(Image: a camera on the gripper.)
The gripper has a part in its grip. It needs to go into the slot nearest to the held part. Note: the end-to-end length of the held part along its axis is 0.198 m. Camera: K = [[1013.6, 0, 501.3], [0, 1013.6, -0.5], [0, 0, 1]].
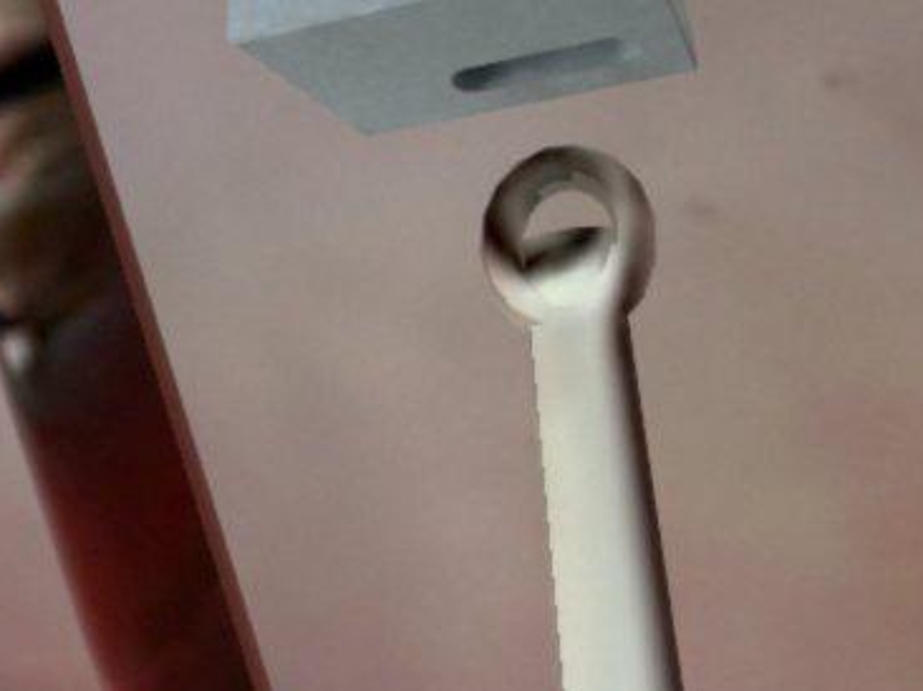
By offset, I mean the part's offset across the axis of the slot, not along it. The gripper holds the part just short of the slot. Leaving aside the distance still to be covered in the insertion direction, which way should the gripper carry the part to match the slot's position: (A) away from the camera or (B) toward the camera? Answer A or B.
B
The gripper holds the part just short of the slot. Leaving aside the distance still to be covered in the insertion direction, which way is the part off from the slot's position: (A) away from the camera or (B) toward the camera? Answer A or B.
A
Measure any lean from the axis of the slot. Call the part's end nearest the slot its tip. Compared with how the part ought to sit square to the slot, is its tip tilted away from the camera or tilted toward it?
Away from the camera
